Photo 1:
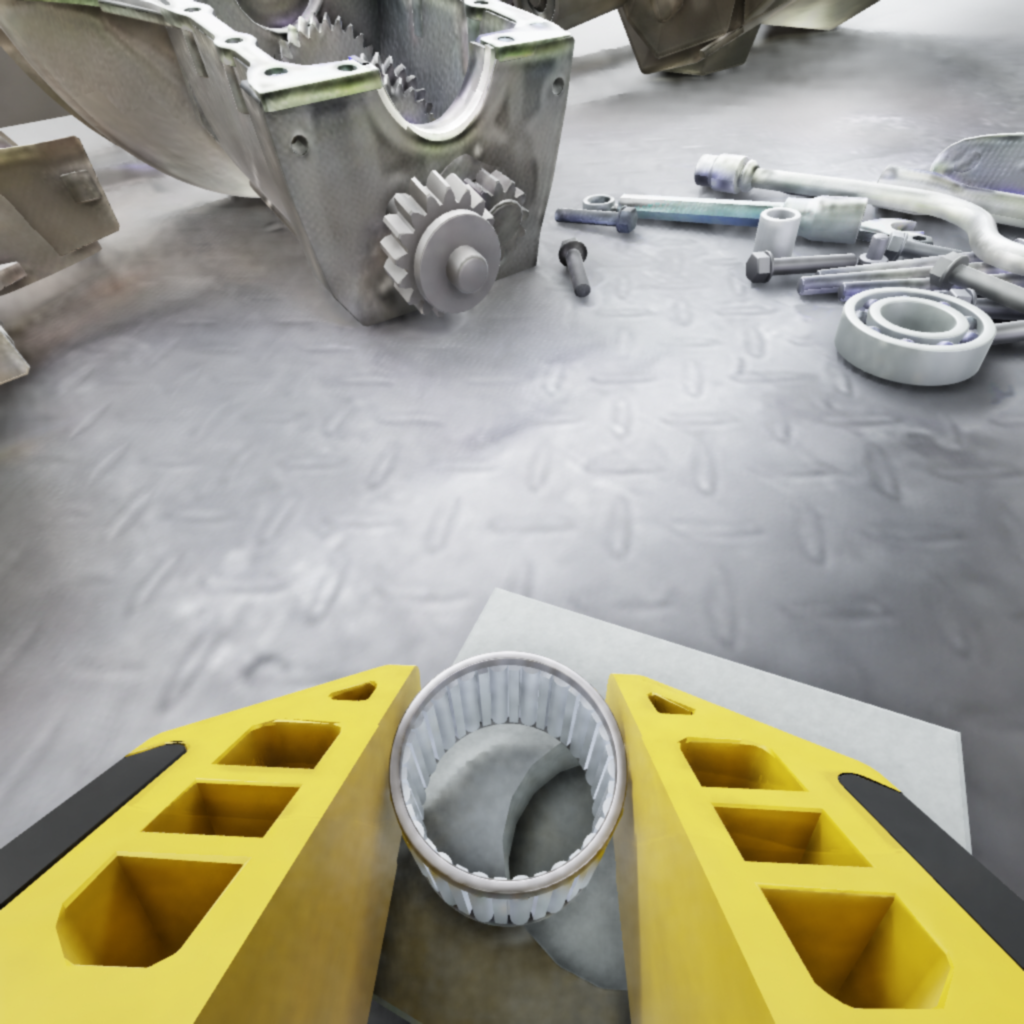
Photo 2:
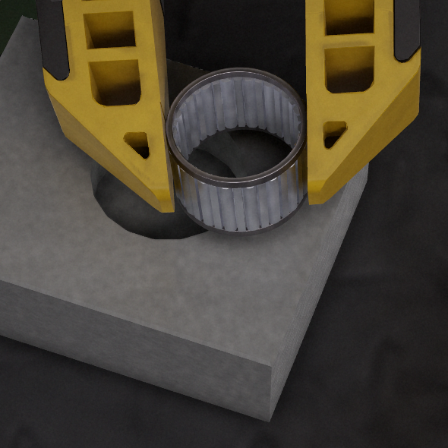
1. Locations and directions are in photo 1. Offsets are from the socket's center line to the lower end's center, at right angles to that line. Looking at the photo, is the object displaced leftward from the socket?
Yes

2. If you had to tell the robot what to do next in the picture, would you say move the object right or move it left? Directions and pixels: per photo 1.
I'd say move it right.

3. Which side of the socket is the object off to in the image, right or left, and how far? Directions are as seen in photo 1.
Left, 17.1 mm

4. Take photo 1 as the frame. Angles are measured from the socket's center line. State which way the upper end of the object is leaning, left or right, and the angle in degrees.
Right, 4 degrees

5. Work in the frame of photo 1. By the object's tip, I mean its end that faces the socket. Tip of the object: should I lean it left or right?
Right.

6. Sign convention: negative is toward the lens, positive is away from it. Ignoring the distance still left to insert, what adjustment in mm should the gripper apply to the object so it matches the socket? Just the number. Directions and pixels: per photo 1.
-4.0

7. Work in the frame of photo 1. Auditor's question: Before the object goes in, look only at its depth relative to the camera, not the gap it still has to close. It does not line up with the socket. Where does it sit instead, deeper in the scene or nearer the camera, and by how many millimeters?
Deeper in the scene, 4.0 mm
